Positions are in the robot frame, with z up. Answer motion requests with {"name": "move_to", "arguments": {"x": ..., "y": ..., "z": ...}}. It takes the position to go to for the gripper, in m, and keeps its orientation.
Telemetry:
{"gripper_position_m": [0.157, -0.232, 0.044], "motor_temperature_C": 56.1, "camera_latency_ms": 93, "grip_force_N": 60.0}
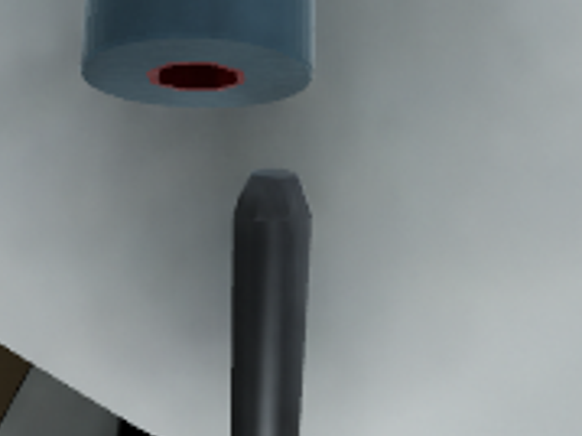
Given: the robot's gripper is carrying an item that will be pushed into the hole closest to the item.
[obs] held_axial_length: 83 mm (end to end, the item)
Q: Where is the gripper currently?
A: [0.157, -0.232, 0.044]
